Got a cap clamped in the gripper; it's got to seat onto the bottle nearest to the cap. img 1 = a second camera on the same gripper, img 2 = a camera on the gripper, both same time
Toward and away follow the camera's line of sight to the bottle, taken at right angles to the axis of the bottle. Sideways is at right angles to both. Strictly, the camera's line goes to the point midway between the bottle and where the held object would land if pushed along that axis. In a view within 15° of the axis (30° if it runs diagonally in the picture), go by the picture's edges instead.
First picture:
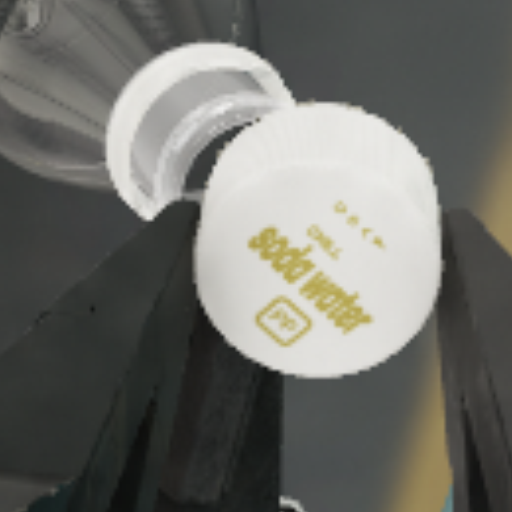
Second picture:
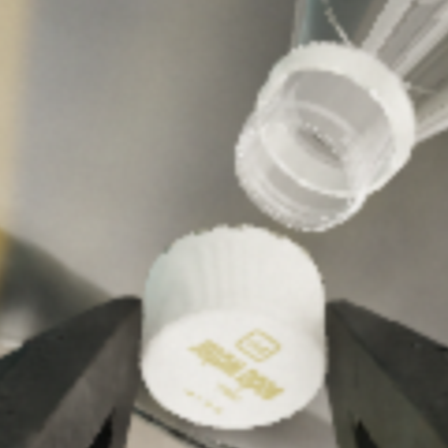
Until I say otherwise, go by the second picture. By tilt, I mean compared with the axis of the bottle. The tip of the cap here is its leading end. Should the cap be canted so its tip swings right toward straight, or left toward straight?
Right
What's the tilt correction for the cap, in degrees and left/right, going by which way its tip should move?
23° right
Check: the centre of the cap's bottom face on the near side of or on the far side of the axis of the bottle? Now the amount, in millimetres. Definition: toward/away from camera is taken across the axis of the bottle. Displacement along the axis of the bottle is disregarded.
7.1 mm to the far side
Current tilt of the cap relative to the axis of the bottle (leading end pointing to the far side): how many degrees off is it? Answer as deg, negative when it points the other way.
12
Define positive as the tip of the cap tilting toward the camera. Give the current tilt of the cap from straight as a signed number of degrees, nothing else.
-12
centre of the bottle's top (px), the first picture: (251, 190)
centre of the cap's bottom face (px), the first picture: (321, 209)
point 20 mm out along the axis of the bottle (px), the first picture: (305, 247)
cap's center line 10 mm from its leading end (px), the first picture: (318, 244)
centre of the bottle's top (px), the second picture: (294, 176)
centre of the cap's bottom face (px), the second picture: (234, 293)
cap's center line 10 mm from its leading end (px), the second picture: (233, 335)
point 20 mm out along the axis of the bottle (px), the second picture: (246, 241)
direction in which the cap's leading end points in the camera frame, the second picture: [0.00, -0.68, 0.73]
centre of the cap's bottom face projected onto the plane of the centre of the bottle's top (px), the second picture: (292, 209)
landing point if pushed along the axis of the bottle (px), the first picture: (251, 141)
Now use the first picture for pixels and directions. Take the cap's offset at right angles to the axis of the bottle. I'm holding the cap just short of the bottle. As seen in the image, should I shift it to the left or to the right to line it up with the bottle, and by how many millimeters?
To the left, 5.0 mm
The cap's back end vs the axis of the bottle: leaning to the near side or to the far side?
near side
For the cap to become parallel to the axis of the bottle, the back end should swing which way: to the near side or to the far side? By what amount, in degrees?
17° to the far side
